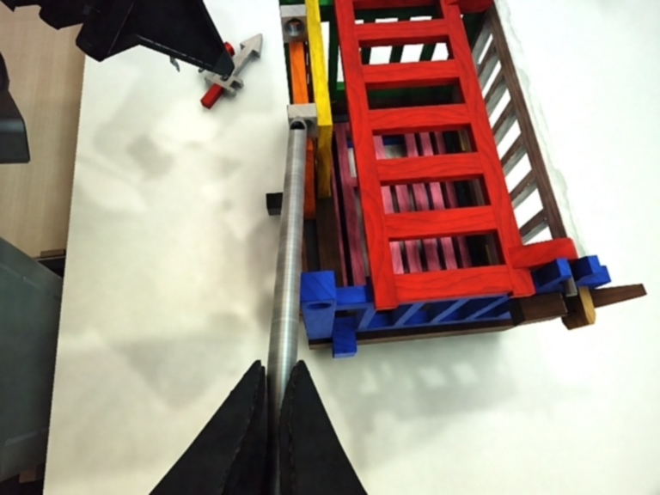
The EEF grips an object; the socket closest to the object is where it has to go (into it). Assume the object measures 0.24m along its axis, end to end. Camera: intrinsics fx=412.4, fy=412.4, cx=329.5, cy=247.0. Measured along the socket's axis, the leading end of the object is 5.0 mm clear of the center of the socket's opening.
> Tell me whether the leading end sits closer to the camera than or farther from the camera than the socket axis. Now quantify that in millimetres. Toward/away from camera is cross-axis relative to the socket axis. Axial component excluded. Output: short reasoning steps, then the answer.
Leading end at (298, 120), socket at (303, 126)
Gap along the axis ≈ 5.0 mm
Pushed straight in, it lands at (297, 111)
Its miss has a component of 15.6 px closer to the camera
Scale that way ≈ 1.34 px/mm
Offset = 15.6 / 1.34 = 11.6 mm
So: 11.6 mm closer
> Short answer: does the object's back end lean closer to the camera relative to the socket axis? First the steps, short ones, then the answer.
If it were straight, the object would be seen about 53° from end-on
It's seen about 33° from end-on
Its back end leans 53 - 33 = 20° closer to the camera, so its leading end points farther from the camera
So: yes
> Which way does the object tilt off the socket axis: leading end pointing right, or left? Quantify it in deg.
5° right
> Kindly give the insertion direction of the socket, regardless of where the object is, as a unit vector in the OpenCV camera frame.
[-0.09, -0.94, 0.34]
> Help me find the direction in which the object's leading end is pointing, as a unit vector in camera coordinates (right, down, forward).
[-0.01, -0.76, 0.65]
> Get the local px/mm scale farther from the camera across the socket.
1.3
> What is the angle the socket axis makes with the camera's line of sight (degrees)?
53
